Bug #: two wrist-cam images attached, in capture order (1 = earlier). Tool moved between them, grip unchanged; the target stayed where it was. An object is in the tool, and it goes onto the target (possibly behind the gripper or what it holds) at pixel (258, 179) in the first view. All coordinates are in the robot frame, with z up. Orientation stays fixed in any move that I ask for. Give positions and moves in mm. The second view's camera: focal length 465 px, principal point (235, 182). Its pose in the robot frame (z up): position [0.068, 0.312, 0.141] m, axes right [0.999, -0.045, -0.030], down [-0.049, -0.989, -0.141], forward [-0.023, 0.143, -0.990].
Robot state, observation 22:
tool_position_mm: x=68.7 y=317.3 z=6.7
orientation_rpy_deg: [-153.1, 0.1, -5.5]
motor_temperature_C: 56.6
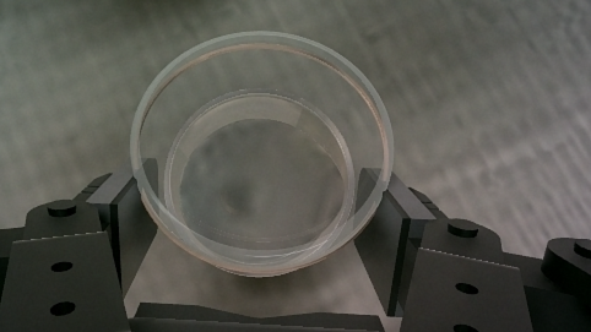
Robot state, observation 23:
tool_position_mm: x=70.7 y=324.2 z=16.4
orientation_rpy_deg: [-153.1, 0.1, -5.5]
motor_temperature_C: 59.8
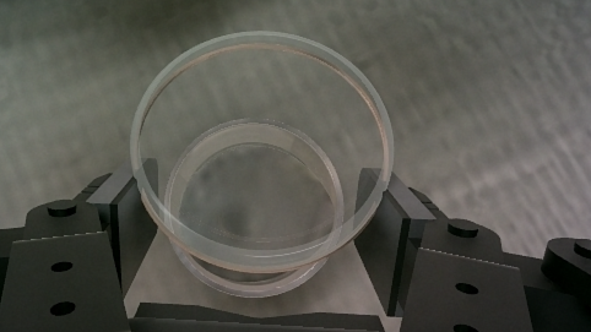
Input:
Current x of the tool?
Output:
70.7 mm

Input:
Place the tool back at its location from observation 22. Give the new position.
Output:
x=68.7 y=317.3 z=6.7

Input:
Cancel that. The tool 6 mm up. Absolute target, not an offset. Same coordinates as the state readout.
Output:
x=70.7 y=324.2 z=22.4
